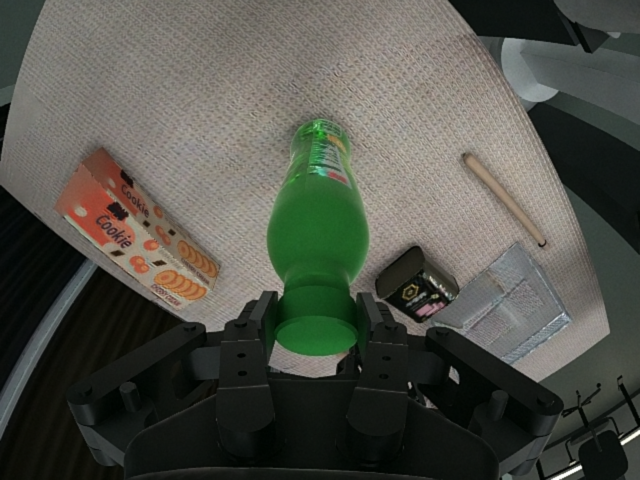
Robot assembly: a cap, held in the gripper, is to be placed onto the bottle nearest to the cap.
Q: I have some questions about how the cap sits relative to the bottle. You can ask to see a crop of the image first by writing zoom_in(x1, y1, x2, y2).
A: zoom_in(260, 240, 390, 370)
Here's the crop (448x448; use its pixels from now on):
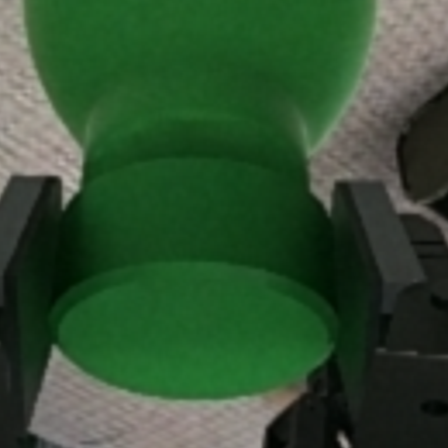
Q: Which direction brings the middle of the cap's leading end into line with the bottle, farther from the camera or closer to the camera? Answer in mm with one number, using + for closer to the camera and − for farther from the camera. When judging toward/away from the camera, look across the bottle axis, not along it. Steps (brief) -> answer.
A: Leading end at [196, 239], bottle at [194, 204]
Gap along the axis ≈ 4.0 mm
Pushed straight on, it lands at [196, 219]
Its miss has a component of 15.2 px farther from the camera
Scale that way ≈ 4.69 px/mm
Offset = 15.2 / 4.69 = 3.2 mm
=> +3.2
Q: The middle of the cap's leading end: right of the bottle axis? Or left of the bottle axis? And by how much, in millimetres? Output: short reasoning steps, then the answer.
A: Leading end at [196, 239], bottle at [194, 204]
Gap along the axis ≈ 4.0 mm
Pushed straight on, it lands at [196, 219]
Its miss has a component of 2.4 px right
Scale that way ≈ 6.81 px/mm
Offset = 2.4 / 6.81 = 0.4 mm
=> Right, 0.4 mm
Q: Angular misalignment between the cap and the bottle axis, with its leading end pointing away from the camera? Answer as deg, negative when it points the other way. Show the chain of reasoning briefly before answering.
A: Leading end at [196, 239]
10 mm back along its center line: [194, 298]
If it were straight, that would be at [194, 291]
The difference has a component of 7.7 px farther from the camera
At about 4.52 px/mm, that's 7.7 / 4.52 = 1.7 mm
Its rear end leans asin(1.7 / 10) = 10° that way, so its leading end points closer to the camera
=> -10
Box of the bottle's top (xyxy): [81, 119, 307, 276]
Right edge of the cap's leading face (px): [333, 241]
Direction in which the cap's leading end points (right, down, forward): [0.02, -0.71, 0.71]
